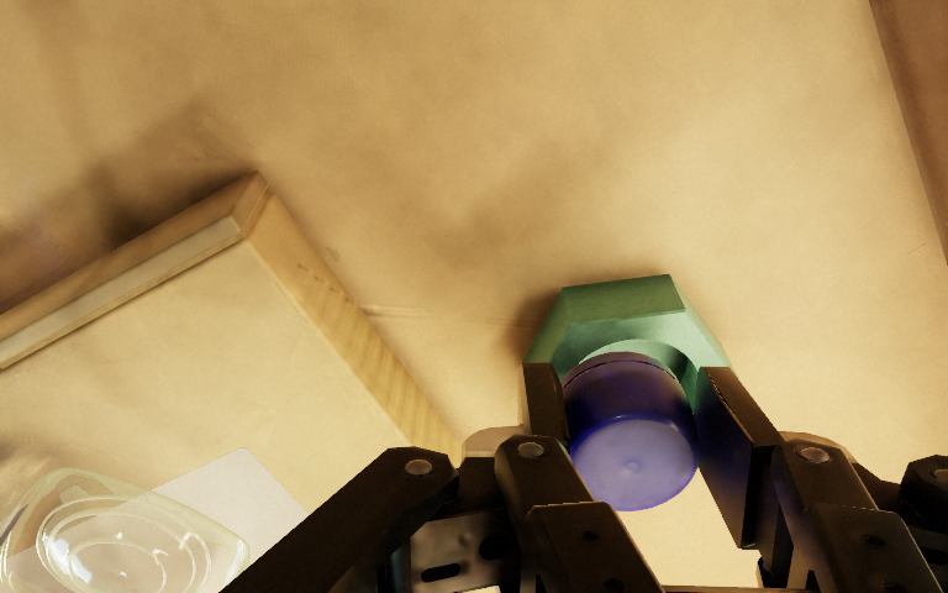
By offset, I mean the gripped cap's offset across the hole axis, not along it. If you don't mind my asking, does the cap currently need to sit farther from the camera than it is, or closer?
farther
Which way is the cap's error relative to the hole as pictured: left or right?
Left
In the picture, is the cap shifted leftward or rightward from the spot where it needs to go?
It's shifted leftward.
